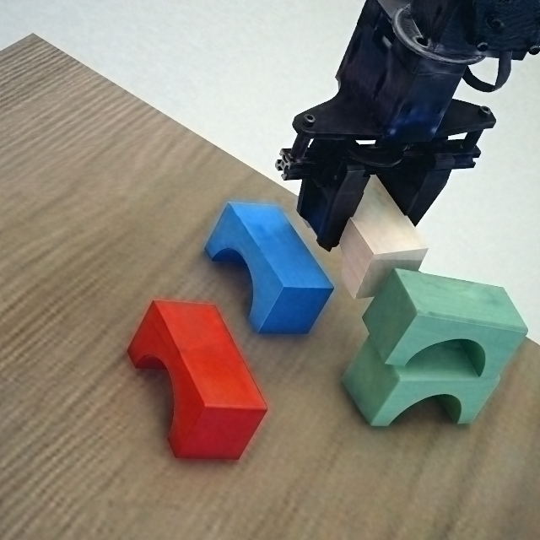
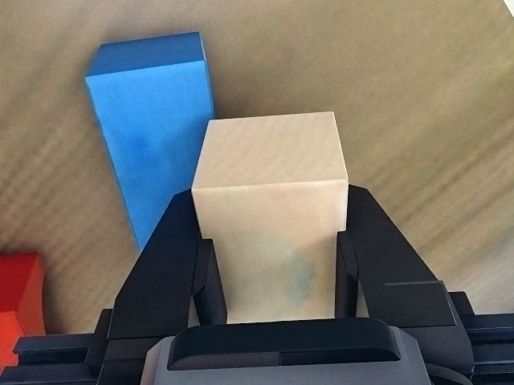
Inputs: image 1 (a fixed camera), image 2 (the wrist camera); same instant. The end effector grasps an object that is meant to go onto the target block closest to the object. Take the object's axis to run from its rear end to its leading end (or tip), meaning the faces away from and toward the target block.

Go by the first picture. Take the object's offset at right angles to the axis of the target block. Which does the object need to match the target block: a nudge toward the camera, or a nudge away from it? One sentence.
It needs a nudge toward the camera.
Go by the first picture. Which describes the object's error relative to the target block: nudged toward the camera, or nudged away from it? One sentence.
It's nudged away from the camera.
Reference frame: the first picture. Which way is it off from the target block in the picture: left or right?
Right
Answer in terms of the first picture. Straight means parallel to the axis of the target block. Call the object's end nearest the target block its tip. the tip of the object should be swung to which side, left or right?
left
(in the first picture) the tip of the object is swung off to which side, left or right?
right
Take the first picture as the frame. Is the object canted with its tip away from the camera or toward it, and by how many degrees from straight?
Tip away from the camera, 9.8°
